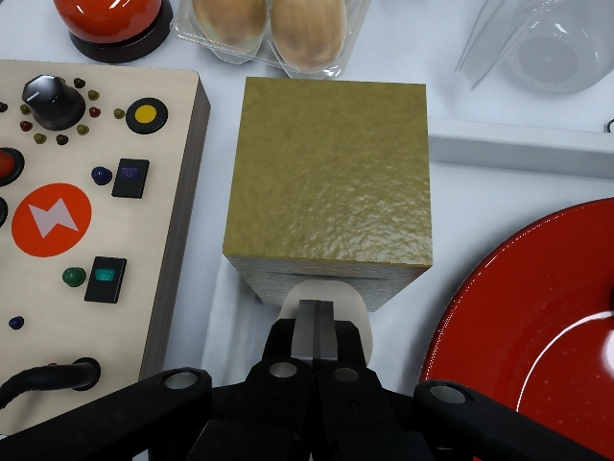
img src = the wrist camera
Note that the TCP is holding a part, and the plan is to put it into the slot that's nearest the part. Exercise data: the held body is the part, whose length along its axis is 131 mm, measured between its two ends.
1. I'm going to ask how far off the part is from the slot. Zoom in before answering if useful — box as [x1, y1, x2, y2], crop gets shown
[250, 190, 420, 360]
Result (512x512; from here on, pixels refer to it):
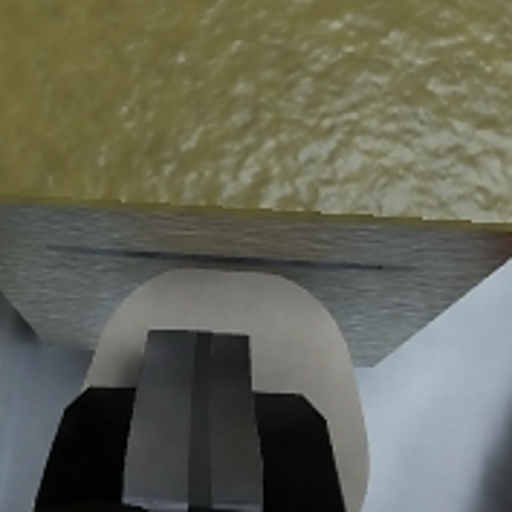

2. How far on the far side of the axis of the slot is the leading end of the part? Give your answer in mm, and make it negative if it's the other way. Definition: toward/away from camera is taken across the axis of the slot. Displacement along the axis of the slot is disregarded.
5.8

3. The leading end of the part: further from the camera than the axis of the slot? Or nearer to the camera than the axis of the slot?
Further

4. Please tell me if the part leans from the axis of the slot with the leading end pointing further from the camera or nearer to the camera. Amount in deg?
Further, 1 deg
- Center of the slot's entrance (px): x=229, y=260
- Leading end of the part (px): x=228, y=272
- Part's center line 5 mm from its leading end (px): x=226, y=316
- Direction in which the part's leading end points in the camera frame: [0.07, -0.94, 0.32]

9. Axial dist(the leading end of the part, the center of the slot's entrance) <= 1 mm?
Yes
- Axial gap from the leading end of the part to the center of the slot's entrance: 0.1 mm
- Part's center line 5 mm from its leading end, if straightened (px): x=226, y=316
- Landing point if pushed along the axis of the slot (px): x=228, y=270
